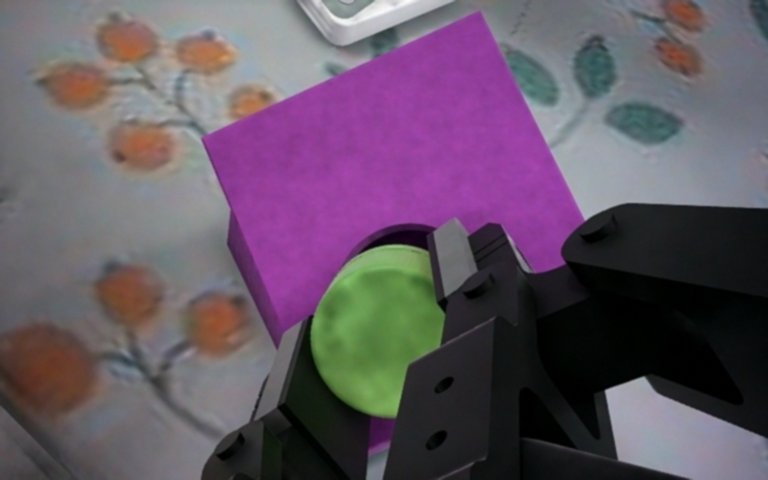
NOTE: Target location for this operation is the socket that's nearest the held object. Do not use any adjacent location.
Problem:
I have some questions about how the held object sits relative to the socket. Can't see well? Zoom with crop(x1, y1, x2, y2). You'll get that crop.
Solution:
crop(240, 140, 580, 480)
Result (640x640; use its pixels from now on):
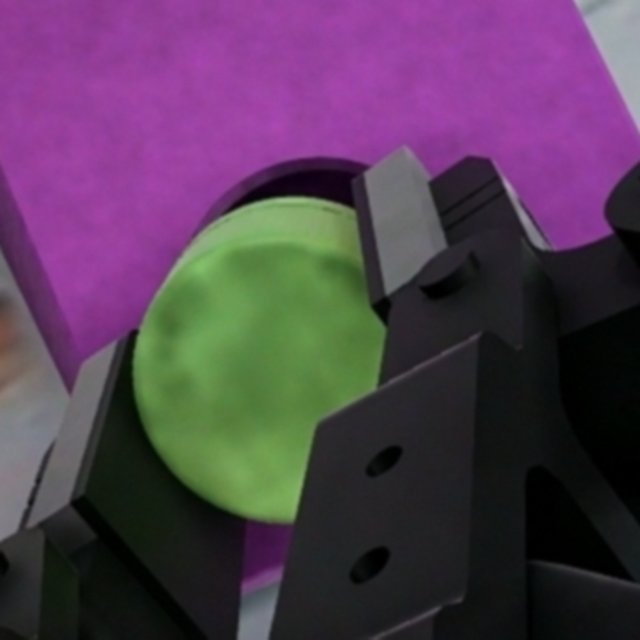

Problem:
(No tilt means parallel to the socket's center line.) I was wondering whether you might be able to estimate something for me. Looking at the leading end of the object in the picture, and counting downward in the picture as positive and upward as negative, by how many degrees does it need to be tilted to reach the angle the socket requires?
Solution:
+19°

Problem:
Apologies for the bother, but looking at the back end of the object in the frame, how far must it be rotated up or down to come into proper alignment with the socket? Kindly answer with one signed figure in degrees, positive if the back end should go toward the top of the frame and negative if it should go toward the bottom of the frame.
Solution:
+19°

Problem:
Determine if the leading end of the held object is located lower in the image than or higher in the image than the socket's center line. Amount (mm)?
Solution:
4.5 mm lower

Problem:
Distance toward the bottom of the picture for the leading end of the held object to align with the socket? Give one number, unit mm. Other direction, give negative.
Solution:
-4.5

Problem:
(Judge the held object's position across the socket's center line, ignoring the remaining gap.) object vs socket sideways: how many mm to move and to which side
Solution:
1.8 mm, right

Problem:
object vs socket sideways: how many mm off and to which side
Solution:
1.8 mm, left
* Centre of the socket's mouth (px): (319, 299)
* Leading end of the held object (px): (297, 334)
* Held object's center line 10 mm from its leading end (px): (288, 362)
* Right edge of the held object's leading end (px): (439, 335)
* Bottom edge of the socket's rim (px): (320, 446)
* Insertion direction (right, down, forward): [0.07, 0.14, 0.99]
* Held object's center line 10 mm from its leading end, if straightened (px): (292, 330)
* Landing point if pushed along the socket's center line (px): (304, 338)
